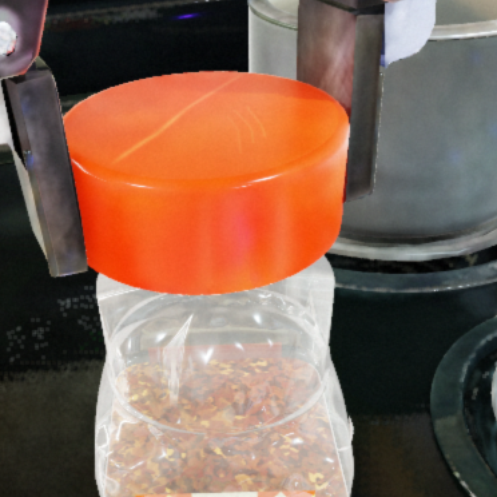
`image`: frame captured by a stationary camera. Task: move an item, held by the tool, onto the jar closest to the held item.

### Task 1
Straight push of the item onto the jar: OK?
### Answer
No. Move the item 1.7 mm right and 4.8 mm towards the camera. Then push it straight on.
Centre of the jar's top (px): (213, 275)
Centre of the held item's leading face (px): (203, 219)
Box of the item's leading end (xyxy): [69, 160, 340, 298]
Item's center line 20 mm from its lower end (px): (200, 126)
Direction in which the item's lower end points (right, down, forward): [0.07, 0.78, 0.63]
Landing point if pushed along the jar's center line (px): (205, 263)
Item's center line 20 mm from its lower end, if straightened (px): (199, 126)
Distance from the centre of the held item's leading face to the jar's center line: 5.1 mm
